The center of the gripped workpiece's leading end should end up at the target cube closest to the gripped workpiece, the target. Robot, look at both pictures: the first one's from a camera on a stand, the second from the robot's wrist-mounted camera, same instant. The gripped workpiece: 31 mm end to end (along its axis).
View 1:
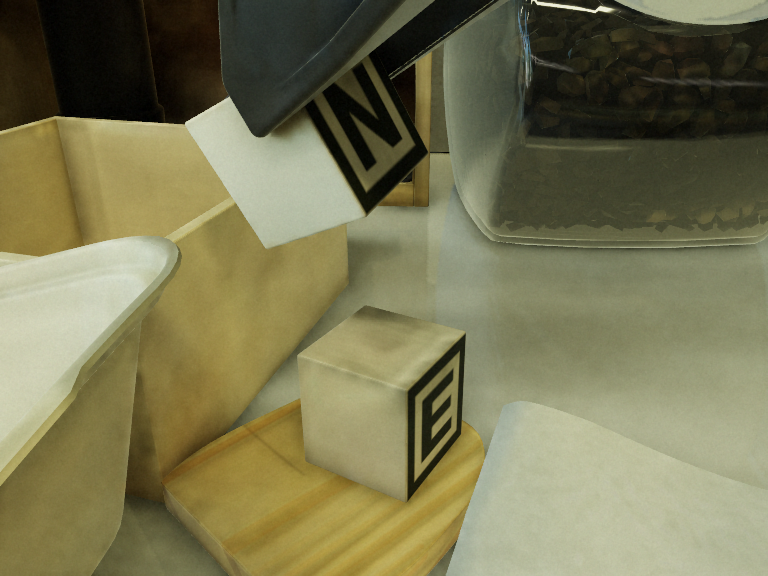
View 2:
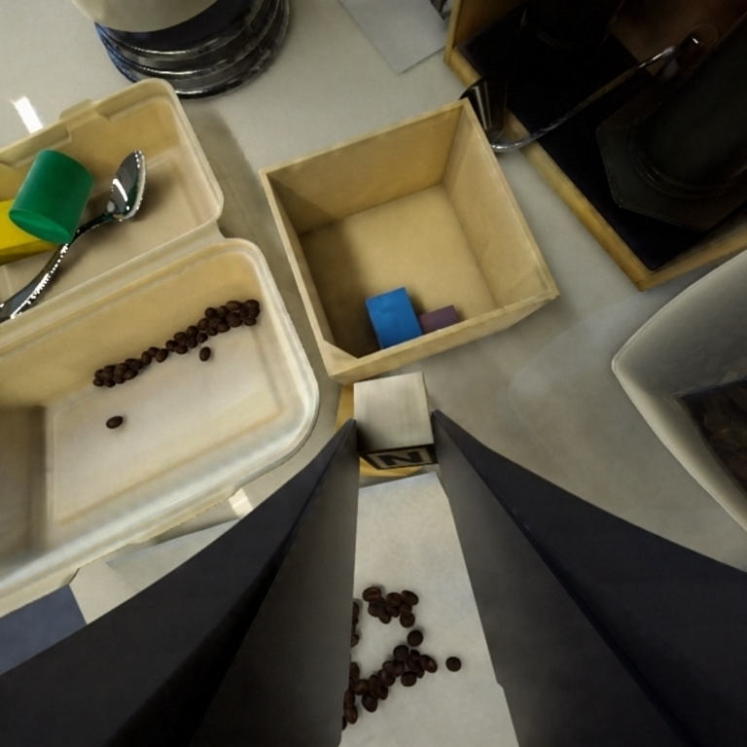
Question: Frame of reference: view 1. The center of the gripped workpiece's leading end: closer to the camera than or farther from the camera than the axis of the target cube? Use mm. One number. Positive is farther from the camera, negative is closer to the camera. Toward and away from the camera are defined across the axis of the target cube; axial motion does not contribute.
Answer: 3

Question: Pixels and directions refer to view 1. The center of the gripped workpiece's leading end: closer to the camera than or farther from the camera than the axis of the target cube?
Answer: farther

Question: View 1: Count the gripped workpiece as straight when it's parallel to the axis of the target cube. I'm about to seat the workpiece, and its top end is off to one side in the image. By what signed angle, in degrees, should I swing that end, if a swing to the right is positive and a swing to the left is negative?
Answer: 28°

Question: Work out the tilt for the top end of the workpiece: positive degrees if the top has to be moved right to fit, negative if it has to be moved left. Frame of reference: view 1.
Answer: +28°

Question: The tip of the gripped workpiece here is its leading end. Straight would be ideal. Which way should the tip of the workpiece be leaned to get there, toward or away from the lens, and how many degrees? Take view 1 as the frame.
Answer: Away from the lens, 4°
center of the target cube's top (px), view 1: (383, 341)
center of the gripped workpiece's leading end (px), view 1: (348, 202)
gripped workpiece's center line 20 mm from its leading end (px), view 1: (300, 118)
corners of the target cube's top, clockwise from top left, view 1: (295, 353), (365, 302), (467, 330), (407, 391)
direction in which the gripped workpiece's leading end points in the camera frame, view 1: [0.47, 0.81, 0.34]
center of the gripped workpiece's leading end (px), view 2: (404, 435)
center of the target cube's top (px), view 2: (403, 442)
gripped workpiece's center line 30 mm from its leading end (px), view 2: (391, 410)
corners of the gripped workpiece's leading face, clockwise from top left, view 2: (374, 411), (430, 402), (441, 463), (376, 470)
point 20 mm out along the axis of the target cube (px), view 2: (406, 447)
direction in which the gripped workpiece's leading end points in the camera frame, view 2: [0.27, 0.50, 0.82]
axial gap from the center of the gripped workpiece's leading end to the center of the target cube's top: 33 mm
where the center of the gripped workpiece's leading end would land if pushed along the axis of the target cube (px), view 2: (400, 429)
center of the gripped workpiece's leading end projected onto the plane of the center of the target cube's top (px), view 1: (352, 335)

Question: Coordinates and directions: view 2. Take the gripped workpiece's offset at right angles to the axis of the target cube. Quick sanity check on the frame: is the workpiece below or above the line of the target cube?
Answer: Above

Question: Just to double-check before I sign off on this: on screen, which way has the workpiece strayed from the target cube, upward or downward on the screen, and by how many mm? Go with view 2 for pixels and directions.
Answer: Upward, 8 mm
